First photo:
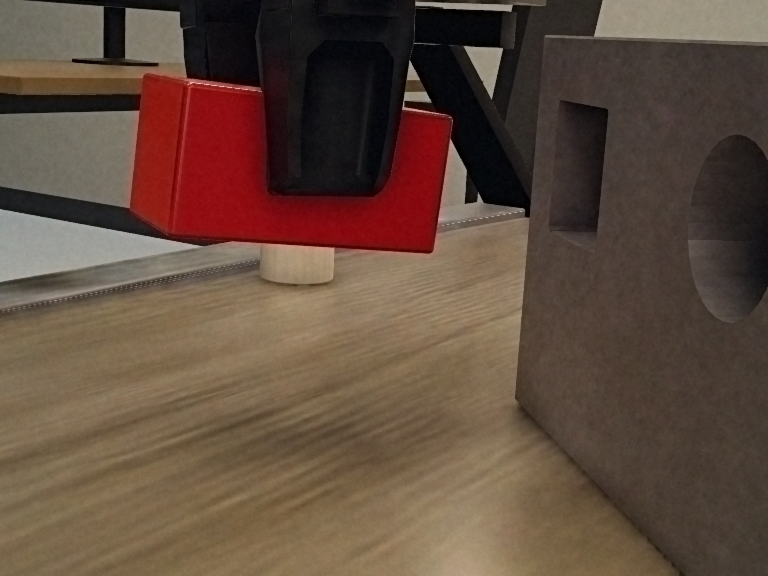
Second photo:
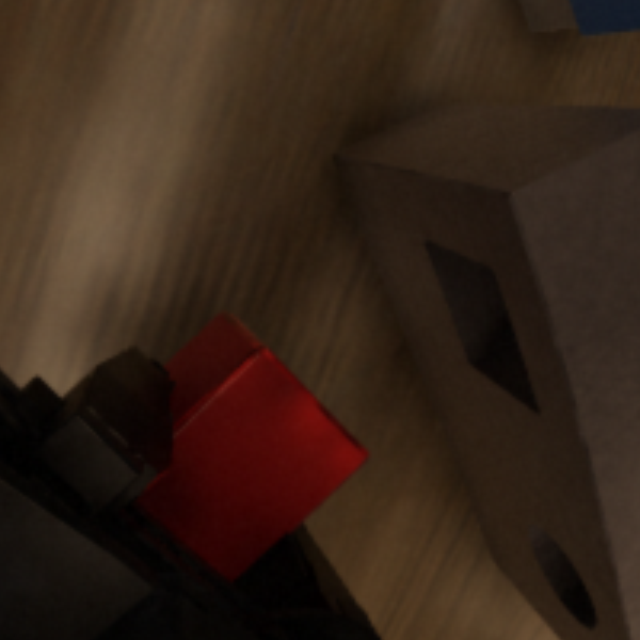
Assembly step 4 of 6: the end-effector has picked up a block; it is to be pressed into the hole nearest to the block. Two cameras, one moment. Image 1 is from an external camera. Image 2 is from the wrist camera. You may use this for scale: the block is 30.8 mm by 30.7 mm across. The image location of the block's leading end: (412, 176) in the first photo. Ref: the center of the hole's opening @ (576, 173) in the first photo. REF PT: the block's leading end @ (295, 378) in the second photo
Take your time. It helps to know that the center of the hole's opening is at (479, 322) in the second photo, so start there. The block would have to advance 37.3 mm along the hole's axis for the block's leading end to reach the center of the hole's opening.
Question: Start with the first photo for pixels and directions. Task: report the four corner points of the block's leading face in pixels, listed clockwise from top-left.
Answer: (391, 104), (456, 116), (435, 255), (374, 230)
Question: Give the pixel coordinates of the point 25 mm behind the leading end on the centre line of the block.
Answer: (314, 167)
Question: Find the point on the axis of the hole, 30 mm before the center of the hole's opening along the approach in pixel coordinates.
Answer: (450, 169)
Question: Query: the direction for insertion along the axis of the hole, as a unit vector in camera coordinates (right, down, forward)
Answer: [0.98, 0.01, 0.20]
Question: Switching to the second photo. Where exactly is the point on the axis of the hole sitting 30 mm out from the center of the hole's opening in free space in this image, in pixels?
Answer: (346, 393)
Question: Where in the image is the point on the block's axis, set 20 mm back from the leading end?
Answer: (220, 450)
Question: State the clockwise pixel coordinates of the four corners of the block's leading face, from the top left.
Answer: (226, 305), (265, 342), (374, 457), (318, 404)
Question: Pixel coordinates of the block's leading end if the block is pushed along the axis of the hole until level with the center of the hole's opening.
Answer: (463, 291)
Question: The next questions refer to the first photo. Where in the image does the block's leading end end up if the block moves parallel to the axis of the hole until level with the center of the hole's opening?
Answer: (566, 181)
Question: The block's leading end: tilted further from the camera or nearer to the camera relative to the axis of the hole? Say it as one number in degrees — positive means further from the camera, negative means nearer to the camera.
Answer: +17
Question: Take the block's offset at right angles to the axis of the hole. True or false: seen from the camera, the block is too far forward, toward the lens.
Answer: False
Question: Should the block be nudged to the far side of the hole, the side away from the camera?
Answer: No
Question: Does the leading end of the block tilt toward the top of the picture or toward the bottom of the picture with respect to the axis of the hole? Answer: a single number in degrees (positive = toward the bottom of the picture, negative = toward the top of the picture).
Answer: +3
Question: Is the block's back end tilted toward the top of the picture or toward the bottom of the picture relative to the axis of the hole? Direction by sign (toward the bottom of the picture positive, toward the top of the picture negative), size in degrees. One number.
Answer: -3
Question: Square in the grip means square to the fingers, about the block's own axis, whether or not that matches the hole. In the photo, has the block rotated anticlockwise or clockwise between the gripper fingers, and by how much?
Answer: It has rotated 5° clockwise between the fingers.
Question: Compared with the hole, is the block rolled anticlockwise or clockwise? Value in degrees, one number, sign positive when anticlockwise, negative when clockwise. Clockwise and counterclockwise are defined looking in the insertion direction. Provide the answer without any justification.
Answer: 0
